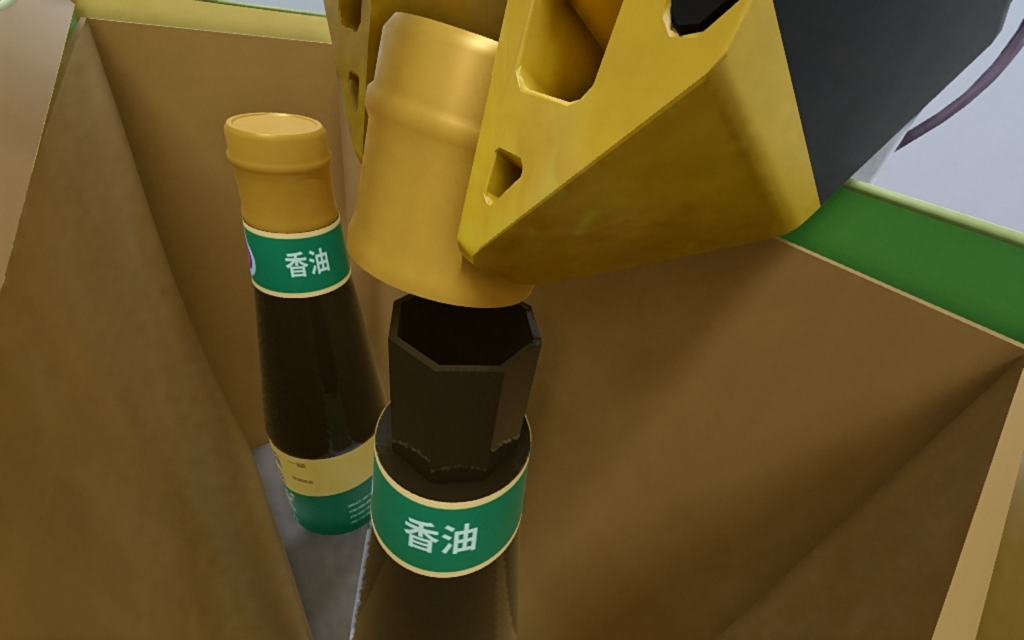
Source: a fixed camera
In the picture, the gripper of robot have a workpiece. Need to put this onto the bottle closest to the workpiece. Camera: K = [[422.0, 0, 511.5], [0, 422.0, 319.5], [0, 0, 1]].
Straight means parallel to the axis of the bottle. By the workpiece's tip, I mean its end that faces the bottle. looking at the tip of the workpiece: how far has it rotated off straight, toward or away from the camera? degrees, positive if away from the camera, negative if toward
-8°
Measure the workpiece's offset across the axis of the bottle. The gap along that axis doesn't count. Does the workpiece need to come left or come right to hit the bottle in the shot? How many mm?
Right, 4.7 mm
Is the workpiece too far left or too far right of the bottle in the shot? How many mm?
Left, 4.7 mm
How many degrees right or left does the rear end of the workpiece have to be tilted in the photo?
10° left.
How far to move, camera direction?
7.3 mm toward the camera.
